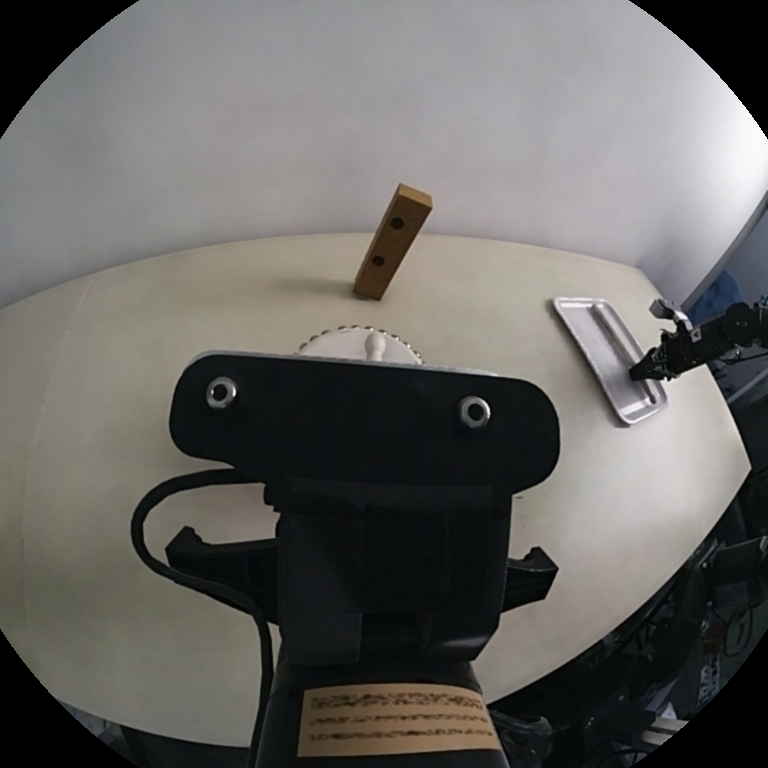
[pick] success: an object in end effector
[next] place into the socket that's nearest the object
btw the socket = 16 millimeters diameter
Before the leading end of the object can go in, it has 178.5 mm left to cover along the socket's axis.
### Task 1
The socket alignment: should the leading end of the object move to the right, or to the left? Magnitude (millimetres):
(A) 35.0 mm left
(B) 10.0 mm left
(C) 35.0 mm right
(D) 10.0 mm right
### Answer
D

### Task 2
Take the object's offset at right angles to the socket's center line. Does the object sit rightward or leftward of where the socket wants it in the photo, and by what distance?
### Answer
Leftward, 10.0 mm

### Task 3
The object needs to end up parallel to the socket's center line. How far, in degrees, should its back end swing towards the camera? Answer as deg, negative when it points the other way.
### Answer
12

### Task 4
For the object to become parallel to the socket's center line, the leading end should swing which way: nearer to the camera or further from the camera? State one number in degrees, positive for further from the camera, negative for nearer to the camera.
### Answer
12

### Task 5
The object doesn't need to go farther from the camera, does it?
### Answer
Yes, it does.

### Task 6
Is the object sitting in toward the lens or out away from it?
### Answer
in
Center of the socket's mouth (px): (397, 223)
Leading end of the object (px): (375, 333)
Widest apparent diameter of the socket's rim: 14 px
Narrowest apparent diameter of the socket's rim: 12 px
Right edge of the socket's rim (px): (404, 224)
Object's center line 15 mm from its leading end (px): (374, 351)
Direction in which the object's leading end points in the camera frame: [0.06, -0.93, 0.35]
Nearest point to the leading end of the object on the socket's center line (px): (389, 340)
